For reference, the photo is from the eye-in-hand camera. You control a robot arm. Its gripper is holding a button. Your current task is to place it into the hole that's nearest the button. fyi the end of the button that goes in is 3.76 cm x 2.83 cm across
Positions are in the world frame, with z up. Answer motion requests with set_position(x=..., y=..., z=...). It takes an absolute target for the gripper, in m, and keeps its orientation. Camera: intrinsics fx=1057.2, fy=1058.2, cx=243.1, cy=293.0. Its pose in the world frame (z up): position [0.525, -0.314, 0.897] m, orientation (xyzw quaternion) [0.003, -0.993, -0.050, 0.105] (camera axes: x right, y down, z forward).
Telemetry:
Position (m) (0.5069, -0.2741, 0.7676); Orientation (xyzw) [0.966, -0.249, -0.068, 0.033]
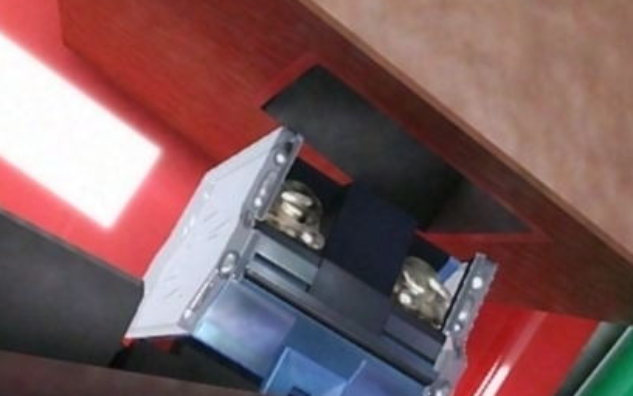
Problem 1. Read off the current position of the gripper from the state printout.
(0.5069, -0.2741, 0.7676)
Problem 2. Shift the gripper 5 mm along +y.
set_position(x=0.5069, y=-0.2691, z=0.7676)
